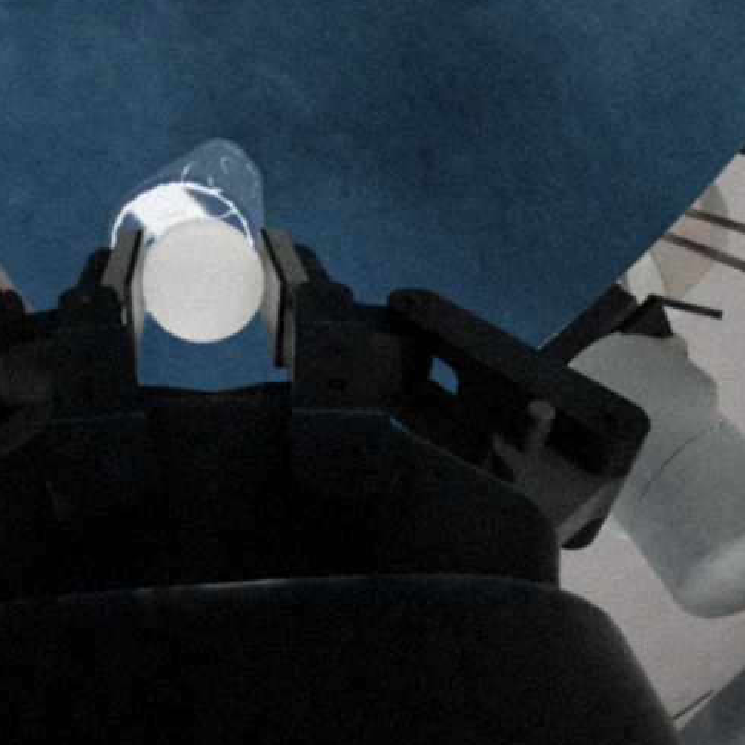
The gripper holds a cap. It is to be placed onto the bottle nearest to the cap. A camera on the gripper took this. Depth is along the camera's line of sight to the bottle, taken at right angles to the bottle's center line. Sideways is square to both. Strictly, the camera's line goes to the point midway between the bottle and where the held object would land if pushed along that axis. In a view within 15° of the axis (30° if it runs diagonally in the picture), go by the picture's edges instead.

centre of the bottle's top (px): [178, 262]
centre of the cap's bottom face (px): [201, 275]
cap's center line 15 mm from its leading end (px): [203, 284]
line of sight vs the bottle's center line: 18 degrees
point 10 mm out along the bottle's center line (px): [174, 270]
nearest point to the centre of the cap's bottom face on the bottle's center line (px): [162, 292]
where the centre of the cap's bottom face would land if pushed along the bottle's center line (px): [211, 246]
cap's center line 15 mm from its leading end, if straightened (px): [195, 292]
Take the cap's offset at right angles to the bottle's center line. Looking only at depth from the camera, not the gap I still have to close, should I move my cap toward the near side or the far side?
Toward the far side.
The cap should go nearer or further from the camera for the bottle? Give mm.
Further, 9.4 mm.
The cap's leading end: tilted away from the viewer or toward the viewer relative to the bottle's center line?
away
